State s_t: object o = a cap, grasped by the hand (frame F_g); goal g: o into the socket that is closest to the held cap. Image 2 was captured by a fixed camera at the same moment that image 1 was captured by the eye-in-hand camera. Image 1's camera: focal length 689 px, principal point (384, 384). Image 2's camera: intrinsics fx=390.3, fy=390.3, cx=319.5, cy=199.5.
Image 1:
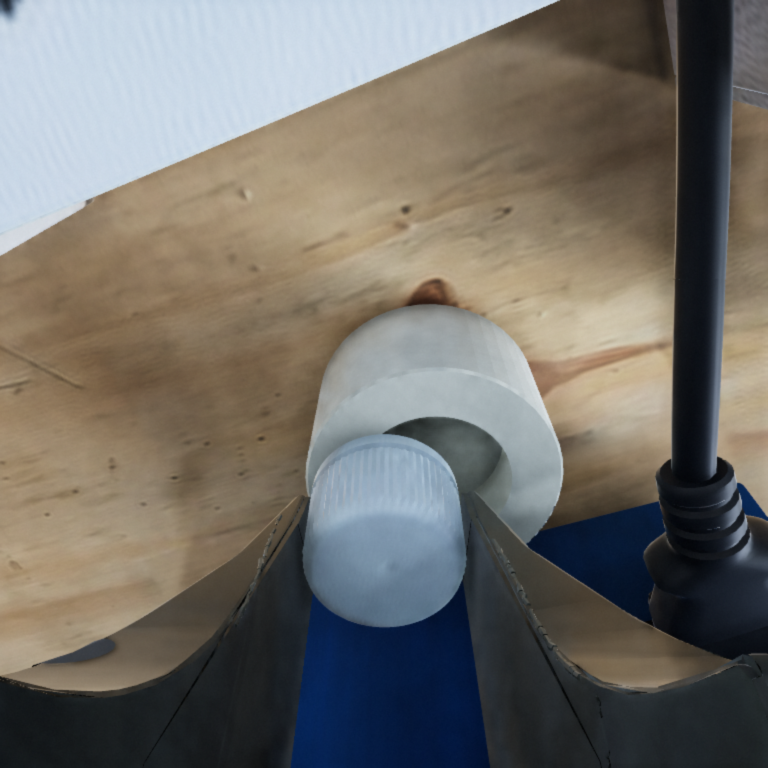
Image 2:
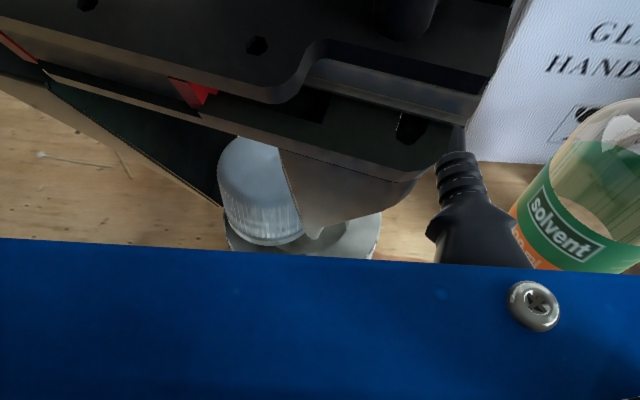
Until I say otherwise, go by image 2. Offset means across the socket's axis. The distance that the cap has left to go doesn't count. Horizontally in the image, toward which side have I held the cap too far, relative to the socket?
The left.
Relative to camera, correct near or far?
Near
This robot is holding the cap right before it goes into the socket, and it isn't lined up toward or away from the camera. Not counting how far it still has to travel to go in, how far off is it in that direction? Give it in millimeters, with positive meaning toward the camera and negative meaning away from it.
-2 mm
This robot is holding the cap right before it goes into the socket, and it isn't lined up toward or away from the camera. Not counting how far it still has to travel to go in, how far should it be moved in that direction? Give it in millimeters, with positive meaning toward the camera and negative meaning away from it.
+2 mm
